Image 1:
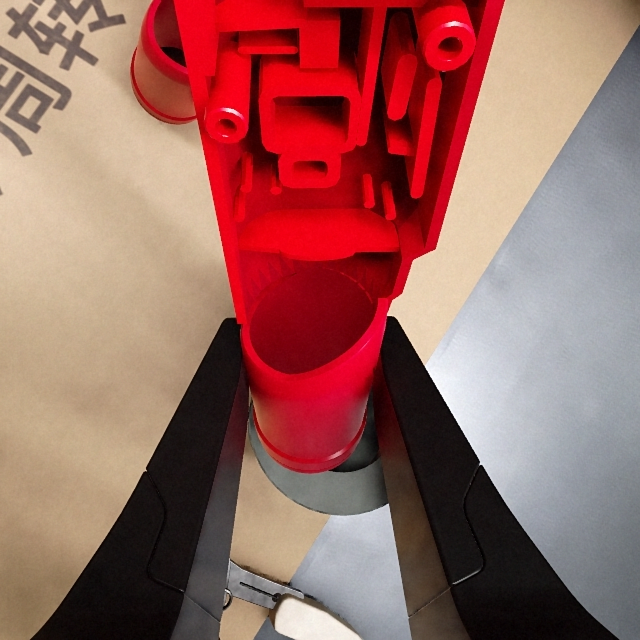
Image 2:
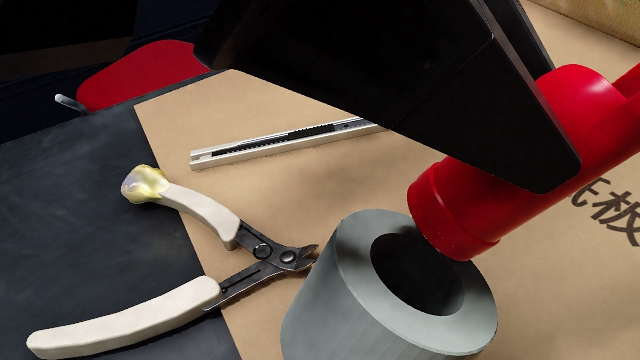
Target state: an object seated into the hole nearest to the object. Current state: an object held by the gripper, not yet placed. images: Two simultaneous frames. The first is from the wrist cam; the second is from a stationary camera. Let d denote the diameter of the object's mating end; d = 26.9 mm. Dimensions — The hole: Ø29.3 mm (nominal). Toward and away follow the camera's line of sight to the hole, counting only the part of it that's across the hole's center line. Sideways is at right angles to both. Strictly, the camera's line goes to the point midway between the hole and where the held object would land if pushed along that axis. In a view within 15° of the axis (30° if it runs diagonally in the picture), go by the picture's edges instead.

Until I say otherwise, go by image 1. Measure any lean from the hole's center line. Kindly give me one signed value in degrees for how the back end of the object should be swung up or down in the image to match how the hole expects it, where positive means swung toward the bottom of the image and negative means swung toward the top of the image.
+14.9°

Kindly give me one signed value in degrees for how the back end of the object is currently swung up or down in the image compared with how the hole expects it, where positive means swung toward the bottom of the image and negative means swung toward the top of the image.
-14.9°
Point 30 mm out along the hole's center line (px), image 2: (479, 191)
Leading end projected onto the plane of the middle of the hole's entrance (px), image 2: (417, 250)
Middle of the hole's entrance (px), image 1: (341, 416)
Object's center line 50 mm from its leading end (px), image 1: (311, 314)
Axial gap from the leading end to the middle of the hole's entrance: 12.4 mm

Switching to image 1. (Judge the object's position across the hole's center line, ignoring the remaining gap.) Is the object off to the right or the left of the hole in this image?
The left
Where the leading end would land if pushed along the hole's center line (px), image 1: (310, 428)

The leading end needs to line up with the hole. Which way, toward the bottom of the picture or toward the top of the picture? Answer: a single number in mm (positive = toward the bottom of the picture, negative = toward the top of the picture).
-3.2

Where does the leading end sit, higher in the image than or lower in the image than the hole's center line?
Lower
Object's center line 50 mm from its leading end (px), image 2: (603, 102)
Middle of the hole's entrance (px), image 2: (417, 271)
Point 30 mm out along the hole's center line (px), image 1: (348, 398)
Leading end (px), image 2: (440, 220)
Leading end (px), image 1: (309, 422)
